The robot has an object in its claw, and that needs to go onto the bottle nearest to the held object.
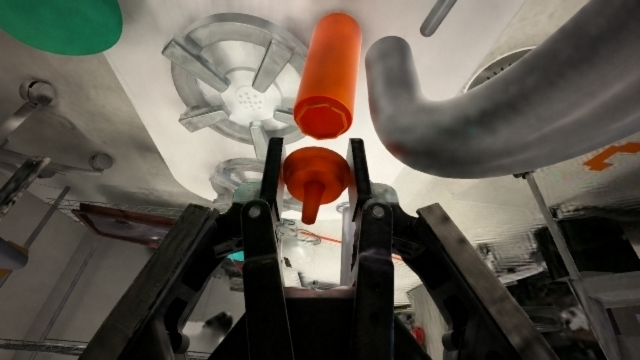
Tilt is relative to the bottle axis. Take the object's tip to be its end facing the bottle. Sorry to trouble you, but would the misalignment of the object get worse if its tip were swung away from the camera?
Yes

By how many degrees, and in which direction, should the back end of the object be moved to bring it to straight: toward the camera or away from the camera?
10°, away from the camera

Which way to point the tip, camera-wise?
Toward the camera.

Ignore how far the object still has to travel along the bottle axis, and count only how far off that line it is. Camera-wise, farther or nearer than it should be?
Farther

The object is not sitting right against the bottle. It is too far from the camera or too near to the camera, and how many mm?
Too far from the camera, by 2.7 mm.

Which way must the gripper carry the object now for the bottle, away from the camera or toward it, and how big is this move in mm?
Toward the camera, 2.7 mm.
